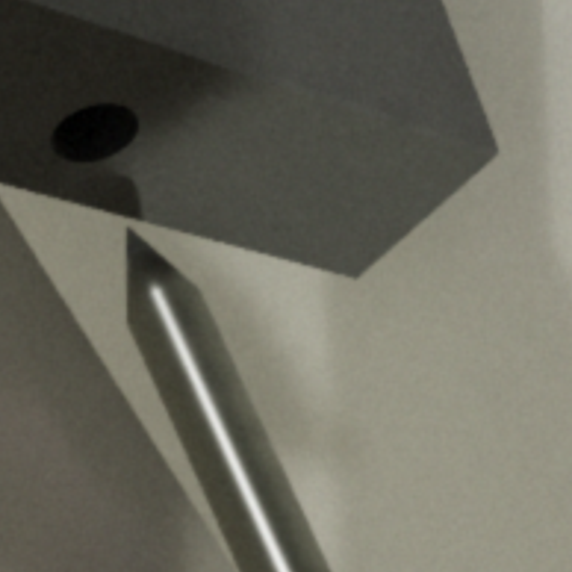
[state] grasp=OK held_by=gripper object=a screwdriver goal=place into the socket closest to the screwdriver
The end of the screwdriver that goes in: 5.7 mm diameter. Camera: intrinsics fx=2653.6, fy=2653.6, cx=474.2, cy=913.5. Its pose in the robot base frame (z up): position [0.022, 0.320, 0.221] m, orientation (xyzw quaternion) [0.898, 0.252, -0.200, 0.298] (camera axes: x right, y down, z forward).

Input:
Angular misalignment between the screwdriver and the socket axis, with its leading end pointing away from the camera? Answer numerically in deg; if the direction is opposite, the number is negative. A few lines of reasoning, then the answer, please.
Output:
If it were straight, the screwdriver would be seen about 57° from end-on
It's seen about 61° from end-on
Its back end leans 61 - 57 = 4° away from the camera, so its leading end points toward the camera
Answer: -4
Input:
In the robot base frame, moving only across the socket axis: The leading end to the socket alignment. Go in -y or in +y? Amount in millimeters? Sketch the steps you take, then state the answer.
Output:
Move right ≈ -0.1 mm, along [0.57, 0.50, -0.65]
Move away from the camera ≈ -0.2 mm, along [0.01, -0.79, -0.61]
y: -0.1 × 0.5 + -0.2 × -0.79 = 0.1 mm
Answer: +y, 0.1 mm
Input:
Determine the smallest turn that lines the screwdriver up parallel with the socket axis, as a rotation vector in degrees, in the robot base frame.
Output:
[-2, -7, -1]
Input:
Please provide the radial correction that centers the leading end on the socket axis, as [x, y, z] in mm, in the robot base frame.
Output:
[-0.1, 0.1, 0.2]
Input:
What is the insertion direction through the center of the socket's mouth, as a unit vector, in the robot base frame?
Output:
[-0.82, 0.34, -0.45]
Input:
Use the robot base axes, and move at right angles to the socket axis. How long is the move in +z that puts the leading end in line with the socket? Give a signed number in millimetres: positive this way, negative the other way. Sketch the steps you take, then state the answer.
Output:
Move right ≈ -0.1 mm, along [0.57, 0.50, -0.65]
Move away from the camera ≈ -0.2 mm, along [0.01, -0.79, -0.61]
z: -0.1 × -0.65 + -0.2 × -0.61 = 0.2 mm
Answer: +0.2
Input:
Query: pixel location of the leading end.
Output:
(125, 223)
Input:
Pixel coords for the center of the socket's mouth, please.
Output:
(94, 133)
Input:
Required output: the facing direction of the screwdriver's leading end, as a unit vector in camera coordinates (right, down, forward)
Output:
[-0.41, -0.89, 0.22]
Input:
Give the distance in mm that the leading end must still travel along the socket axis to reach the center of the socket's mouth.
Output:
7.5 mm
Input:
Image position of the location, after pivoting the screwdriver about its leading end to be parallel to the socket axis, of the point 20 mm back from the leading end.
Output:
(207, 472)
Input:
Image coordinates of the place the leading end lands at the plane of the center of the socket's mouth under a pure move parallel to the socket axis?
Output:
(96, 135)
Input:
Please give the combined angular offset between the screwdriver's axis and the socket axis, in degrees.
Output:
7°
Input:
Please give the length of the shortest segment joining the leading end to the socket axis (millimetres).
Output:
0.2 mm
